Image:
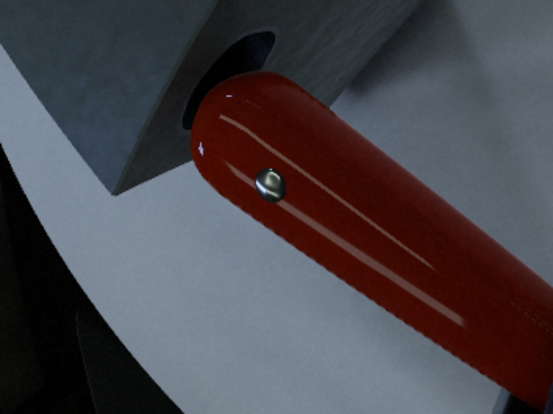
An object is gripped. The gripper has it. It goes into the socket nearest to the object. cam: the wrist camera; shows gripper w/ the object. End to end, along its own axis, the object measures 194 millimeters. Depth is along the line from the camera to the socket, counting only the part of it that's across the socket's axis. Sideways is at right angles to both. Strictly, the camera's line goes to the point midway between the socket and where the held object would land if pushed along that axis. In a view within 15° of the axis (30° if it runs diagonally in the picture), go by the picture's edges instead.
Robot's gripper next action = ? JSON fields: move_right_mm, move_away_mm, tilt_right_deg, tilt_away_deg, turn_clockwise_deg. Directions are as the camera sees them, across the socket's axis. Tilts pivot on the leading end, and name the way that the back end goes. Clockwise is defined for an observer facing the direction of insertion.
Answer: {"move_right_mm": 4.2, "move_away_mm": 6.4, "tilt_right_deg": -11, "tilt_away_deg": 1, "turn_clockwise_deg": 0}
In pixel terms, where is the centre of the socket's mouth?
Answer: [227, 81]
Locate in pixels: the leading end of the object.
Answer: [206, 103]
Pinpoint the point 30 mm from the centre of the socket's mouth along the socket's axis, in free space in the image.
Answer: [356, 222]
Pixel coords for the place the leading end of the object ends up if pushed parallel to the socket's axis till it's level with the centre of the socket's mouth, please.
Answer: [194, 89]
